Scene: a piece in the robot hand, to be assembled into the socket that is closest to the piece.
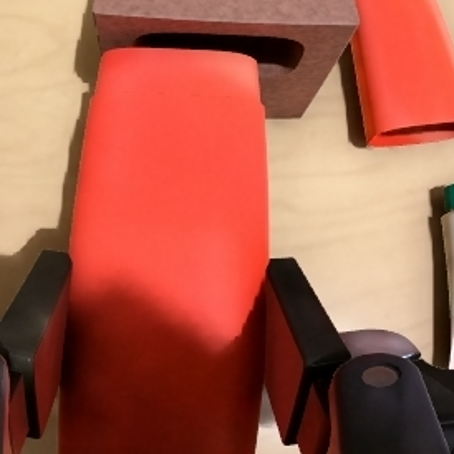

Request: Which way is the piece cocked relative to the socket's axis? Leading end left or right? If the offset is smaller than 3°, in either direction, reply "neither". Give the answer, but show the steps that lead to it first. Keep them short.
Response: Leading end at (178, 68)
50 mm back along its center line: (168, 258)
If it were straight, that would be at (165, 261)
The difference has a component of 3.2 px right
At about 4.76 px/mm, that's 3.2 / 4.76 = 0.7 mm
Its back end leans asin(0.7 / 50) = 1° that way, so its leading end points left
Answer: neither

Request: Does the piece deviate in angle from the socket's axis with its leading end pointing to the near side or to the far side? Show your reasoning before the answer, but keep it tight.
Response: If it were straight, the piece would be seen about 61° from end-on
It's seen about 56° from end-on
Its back end leans 61 - 56 = 5° to the near side, so its leading end points to the far side
Answer: Far side

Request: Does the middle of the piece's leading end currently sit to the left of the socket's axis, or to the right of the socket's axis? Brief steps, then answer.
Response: Leading end at (178, 68), socket at (218, 57)
Gap along the axis ≈ 3.9 mm
Pushed straight in, it lands at (179, 55)
Its miss has a component of 38.5 px left
Scale that way ≈ 3.76 px/mm
Offset = 38.5 / 3.76 = 10.2 mm
Answer: Left
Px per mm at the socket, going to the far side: 1.9
